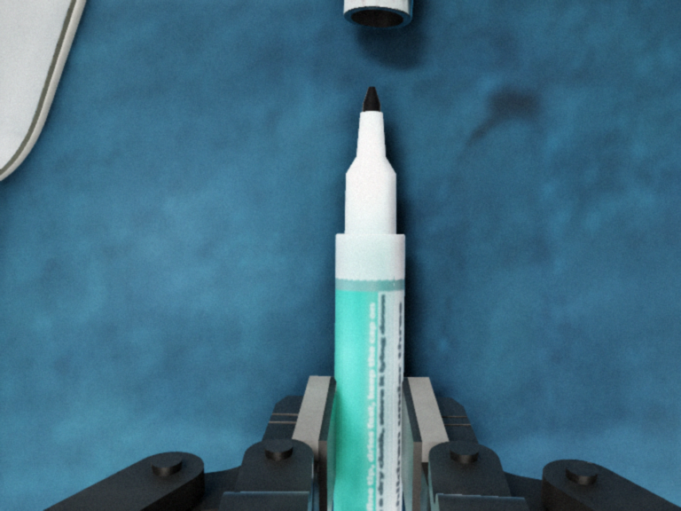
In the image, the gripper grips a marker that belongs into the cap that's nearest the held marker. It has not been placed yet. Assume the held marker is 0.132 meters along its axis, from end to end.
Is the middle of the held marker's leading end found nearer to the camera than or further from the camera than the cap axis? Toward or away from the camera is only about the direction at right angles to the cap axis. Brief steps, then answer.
Leading end at (371, 87), cap at (377, 18)
Gap along the axis ≈ 16.4 mm
Pushed straight in, it lands at (376, 15)
Its miss has a component of 2.9 px nearer to the camera
Scale that way ≈ 1.44 px/mm
Offset = 2.9 / 1.44 = 2.0 mm
So: nearer

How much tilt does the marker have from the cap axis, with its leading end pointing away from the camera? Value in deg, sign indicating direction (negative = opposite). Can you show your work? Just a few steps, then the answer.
If it were straight, the marker would be seen about 77° from end-on
It's seen about 77° from end-on
Its rear end leans 77 - 77 = 0°
So: 0

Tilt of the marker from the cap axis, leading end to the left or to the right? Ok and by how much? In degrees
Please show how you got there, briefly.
Leading end at (371, 87)
50 mm back along its center line: (369, 302)
If it were straight, that would be at (356, 301)
The difference has a component of 13.5 px to the right
At about 4.27 px/mm, that's 13.5 / 4.27 = 3.2 mm
Its rear end leans asin(3.2 / 50) = 4° that way, so its leading end points to the left
So: 4 degrees left

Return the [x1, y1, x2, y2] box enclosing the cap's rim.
[350, 9, 403, 27]

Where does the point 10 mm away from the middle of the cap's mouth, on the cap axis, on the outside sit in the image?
(374, 61)

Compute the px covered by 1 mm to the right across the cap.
4.3

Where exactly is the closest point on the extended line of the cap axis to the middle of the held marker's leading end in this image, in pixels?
(372, 89)
